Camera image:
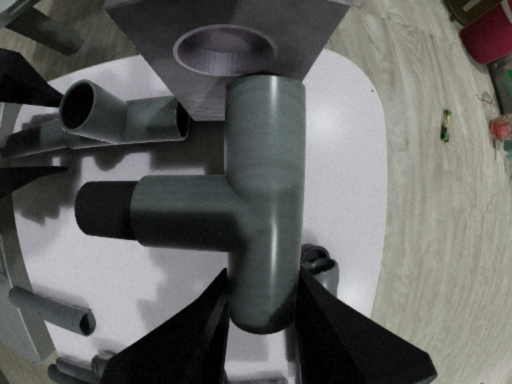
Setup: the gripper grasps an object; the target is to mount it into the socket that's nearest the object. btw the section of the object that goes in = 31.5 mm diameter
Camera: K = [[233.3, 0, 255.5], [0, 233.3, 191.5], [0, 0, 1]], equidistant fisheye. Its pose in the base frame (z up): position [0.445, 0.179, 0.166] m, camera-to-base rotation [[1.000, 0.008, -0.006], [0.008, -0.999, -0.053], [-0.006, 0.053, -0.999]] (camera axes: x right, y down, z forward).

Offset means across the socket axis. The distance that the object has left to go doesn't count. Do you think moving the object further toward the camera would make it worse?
No
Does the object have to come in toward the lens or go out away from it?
in
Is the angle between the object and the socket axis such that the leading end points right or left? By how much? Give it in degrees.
0°
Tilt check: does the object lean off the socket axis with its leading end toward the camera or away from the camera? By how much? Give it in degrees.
Toward, 7°
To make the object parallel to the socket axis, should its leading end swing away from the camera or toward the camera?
Away
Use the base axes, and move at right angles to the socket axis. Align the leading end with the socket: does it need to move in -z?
No
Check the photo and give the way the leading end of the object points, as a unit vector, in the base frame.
[0.00, 0.99, 0.12]
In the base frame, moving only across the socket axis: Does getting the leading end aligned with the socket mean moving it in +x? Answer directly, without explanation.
No
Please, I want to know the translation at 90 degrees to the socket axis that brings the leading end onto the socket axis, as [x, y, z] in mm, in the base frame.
[-14.0, 0.0, 16.8]
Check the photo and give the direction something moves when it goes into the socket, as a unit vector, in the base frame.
[0.00, 1.00, 0.00]
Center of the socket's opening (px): (225, 54)
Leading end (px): (265, 87)
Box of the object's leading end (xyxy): [225, 74, 305, 96]
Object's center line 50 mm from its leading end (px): (264, 211)
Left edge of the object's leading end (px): (225, 86)
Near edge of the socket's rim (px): (221, 27)
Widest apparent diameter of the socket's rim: 96 px
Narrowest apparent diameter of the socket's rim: 47 px
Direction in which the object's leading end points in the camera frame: [0.01, -0.99, -0.17]
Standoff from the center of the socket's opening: 5.5 mm
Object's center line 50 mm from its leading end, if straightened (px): (264, 214)
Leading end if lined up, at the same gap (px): (224, 68)
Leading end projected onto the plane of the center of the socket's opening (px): (265, 75)
